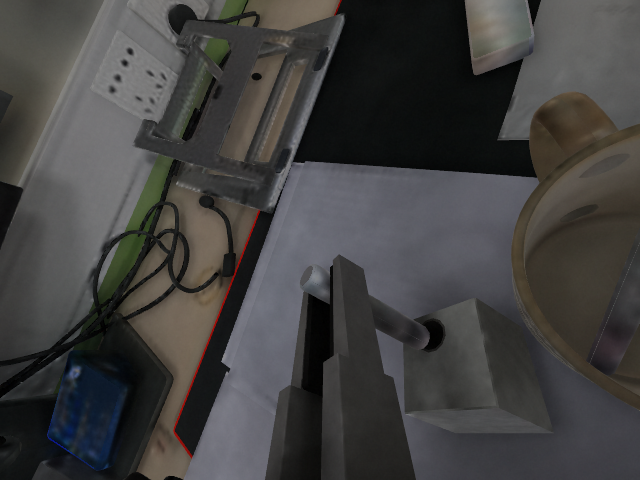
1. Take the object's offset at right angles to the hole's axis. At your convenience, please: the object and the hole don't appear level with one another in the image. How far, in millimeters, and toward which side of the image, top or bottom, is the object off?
Toward the bottom, 3.8 mm
